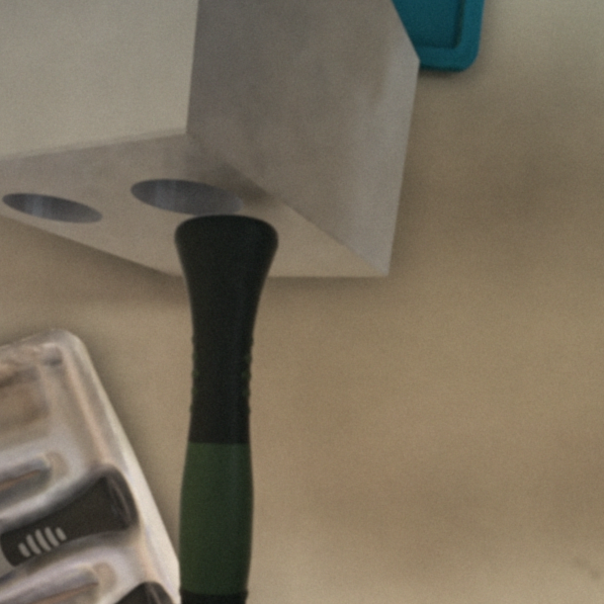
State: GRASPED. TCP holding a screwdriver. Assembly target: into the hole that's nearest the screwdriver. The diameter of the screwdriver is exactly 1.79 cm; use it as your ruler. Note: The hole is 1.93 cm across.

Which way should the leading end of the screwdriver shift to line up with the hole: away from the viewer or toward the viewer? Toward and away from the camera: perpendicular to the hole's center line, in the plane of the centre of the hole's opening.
Away
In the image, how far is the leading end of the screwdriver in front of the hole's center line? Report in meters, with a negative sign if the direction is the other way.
0.0010
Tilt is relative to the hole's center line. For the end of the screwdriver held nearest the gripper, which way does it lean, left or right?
right
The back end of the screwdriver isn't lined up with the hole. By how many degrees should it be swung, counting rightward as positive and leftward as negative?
-4°
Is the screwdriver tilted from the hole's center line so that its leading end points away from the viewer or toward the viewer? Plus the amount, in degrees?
Away, 3°
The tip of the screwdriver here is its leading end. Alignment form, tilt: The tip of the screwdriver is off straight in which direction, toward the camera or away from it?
The tip is off straight by 3° away from the camera.
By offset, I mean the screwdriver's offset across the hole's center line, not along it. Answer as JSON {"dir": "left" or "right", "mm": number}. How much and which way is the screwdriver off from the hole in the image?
{"dir": "right", "mm": 7.1}
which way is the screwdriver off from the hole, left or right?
right
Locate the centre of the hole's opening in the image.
(187, 199)
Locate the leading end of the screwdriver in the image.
(226, 224)
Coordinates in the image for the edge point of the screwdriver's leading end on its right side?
(277, 226)
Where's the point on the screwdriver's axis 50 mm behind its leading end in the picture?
(216, 514)
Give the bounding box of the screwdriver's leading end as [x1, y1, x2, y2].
[175, 206, 277, 239]
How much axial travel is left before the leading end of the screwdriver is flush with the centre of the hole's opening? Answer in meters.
0.0035 m
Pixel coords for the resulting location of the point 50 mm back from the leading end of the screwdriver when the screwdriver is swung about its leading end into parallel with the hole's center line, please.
(196, 509)
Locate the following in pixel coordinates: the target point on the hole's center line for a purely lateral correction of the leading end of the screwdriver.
(185, 220)
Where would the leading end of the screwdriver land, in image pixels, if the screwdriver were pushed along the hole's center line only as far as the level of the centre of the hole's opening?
(229, 202)
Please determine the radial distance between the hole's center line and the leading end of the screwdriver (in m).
0.0072 m
